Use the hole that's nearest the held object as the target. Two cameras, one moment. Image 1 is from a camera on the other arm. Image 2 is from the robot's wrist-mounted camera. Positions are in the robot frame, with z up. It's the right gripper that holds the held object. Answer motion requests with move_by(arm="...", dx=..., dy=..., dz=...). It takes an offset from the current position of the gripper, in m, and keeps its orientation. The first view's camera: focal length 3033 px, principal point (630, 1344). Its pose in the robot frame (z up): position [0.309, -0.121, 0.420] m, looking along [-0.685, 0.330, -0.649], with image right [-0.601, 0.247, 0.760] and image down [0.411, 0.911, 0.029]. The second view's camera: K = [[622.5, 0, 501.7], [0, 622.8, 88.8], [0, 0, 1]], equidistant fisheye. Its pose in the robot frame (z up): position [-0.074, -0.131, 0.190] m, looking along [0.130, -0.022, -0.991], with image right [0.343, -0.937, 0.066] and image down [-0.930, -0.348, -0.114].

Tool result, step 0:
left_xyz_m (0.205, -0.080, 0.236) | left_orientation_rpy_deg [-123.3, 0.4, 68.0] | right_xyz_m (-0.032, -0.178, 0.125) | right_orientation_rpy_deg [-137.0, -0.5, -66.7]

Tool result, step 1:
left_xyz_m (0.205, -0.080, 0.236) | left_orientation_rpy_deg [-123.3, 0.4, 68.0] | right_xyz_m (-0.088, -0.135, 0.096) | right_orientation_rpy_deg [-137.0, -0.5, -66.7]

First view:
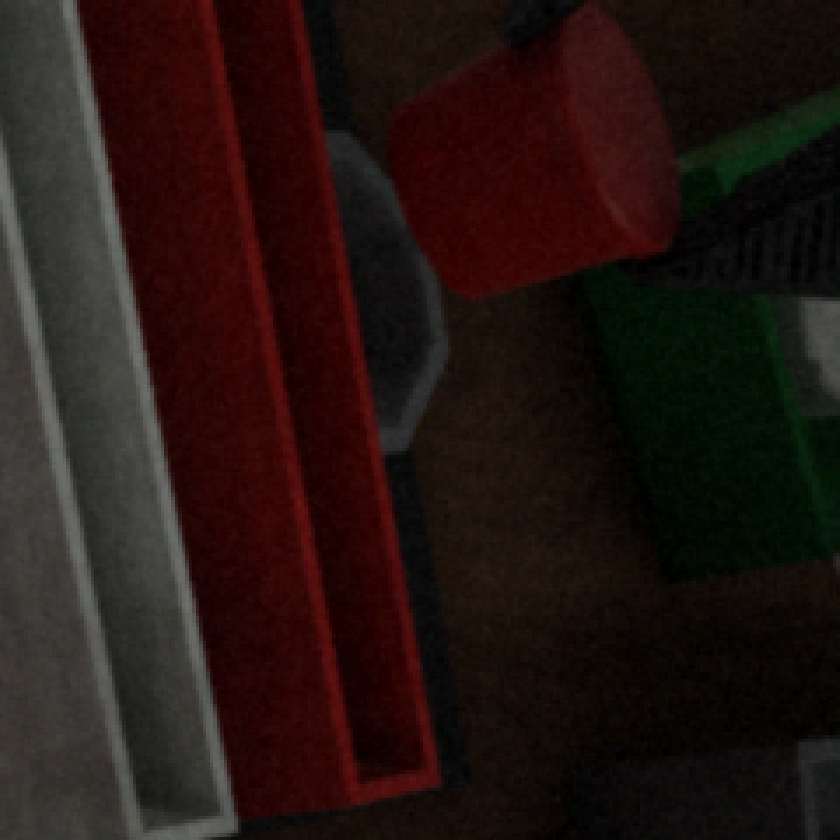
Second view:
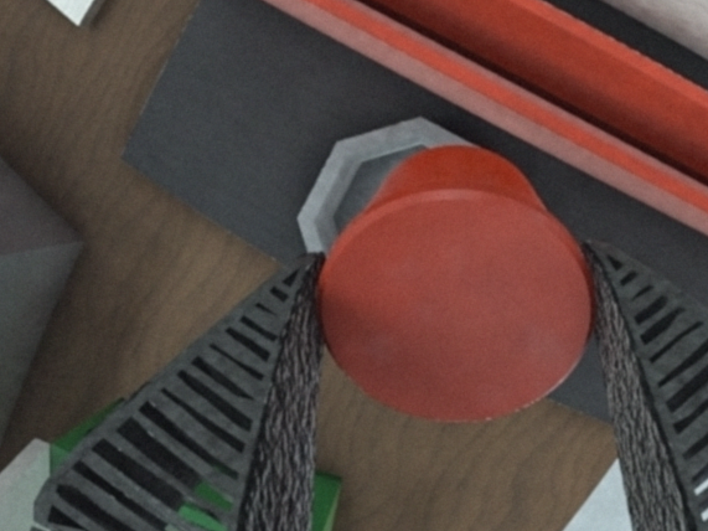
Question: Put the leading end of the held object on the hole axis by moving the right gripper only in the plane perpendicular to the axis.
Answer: move_by(arm="right", dx=-0.010, dy=0.009, dz=0.000)
